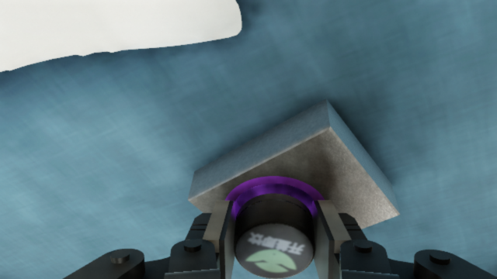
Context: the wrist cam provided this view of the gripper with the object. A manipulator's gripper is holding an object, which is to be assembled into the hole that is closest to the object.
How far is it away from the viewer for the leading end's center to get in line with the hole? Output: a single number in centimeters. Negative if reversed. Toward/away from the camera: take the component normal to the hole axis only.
0.00
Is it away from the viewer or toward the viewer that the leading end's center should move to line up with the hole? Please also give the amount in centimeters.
0.00 cm
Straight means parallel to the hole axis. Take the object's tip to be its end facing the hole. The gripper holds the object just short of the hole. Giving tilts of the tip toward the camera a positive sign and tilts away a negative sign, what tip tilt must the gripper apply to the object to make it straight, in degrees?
+9°
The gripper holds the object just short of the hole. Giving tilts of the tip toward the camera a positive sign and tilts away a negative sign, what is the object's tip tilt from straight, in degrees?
-9°
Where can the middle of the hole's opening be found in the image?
[275, 213]
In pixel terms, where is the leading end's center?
[274, 223]
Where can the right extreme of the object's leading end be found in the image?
[313, 224]
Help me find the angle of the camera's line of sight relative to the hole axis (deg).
50 degrees
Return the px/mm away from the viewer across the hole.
1.6
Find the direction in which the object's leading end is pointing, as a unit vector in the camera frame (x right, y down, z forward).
[0.06, -0.52, 0.86]
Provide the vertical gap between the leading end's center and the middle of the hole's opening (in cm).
0.51 cm
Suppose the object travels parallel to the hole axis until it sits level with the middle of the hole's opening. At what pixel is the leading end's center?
[274, 213]
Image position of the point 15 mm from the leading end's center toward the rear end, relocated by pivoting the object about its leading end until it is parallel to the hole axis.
[273, 256]
